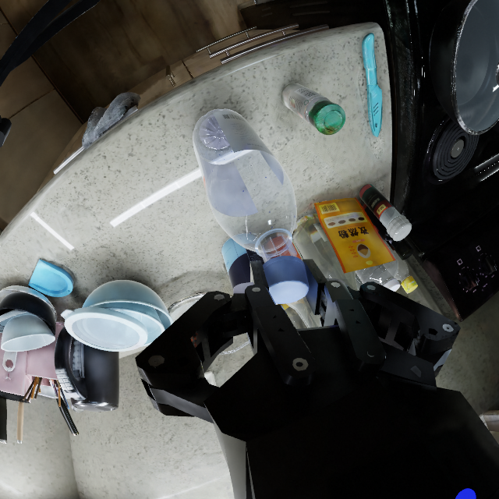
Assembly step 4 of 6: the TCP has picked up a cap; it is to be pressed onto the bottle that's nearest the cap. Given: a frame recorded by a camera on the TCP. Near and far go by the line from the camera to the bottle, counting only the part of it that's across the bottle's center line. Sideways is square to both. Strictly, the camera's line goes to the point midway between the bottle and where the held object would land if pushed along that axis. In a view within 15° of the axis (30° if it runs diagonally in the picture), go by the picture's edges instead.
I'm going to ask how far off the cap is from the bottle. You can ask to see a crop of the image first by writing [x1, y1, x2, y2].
[220, 220, 330, 330]
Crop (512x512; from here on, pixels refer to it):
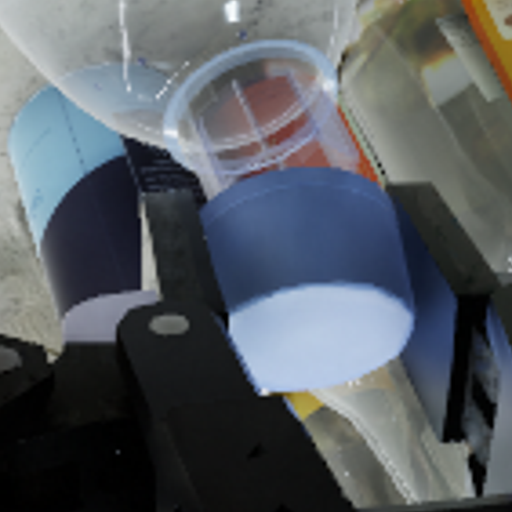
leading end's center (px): (292, 231)
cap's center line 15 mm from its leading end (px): (306, 320)
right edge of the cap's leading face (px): (394, 204)
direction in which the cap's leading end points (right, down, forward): [-0.05, -0.76, 0.65]
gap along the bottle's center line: 14 mm
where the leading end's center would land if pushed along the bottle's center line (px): (260, 161)

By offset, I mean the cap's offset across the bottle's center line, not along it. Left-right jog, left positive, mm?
-2 mm

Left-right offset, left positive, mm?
2 mm

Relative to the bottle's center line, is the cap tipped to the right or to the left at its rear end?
left

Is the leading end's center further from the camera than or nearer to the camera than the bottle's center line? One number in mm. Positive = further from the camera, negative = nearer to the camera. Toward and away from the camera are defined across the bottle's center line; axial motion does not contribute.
-10

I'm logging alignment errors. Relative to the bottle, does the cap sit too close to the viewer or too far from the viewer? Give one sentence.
It sits too close to the viewer.
